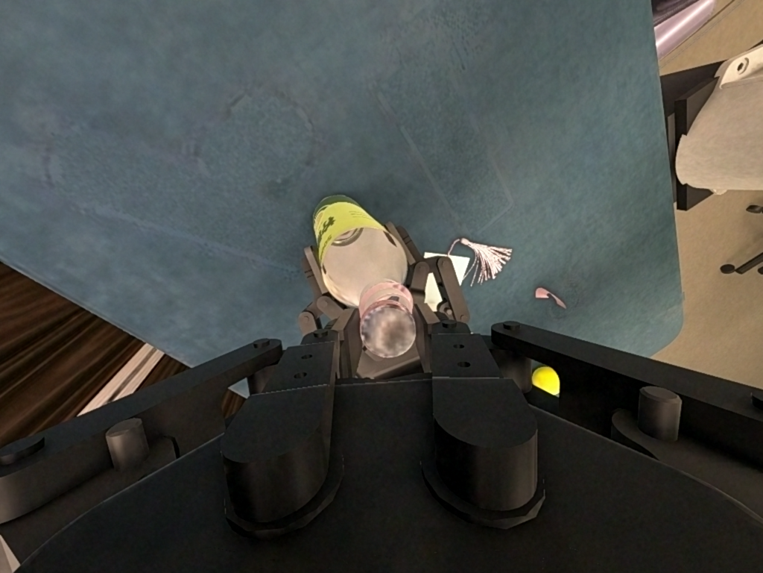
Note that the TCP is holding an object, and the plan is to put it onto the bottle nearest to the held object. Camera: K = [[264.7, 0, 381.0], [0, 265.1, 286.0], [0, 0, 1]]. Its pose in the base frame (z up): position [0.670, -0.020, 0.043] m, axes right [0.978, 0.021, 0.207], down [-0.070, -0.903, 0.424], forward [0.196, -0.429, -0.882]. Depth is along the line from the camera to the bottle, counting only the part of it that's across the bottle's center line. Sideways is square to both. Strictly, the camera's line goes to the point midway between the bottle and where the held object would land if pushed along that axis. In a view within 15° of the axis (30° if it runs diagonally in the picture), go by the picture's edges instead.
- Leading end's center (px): [387, 326]
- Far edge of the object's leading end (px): [396, 350]
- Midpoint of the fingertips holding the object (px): [387, 329]
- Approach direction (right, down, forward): [-0.21, -0.42, 0.88]
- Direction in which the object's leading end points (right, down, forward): [0.02, -0.17, 0.98]
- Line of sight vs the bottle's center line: 34 deg
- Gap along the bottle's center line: 6.3 mm
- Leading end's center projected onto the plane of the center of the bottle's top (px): [384, 319]
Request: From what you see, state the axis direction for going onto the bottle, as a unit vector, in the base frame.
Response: [0.00, 0.00, -1.00]
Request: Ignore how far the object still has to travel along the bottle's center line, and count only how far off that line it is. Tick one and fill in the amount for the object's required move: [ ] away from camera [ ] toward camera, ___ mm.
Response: Toward camera, 1.9 mm
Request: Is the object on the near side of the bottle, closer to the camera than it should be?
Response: No
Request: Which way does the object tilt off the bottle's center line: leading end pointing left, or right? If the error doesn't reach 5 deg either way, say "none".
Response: Right
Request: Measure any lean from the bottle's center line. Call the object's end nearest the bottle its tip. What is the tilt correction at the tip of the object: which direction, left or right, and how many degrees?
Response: Left, 7°
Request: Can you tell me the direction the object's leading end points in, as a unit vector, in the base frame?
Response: [0.23, -0.27, -0.94]
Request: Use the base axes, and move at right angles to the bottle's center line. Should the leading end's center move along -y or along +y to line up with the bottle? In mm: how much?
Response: 3.2 mm +y
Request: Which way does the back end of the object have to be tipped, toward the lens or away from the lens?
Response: Away from the lens
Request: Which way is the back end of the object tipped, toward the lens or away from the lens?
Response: Toward the lens
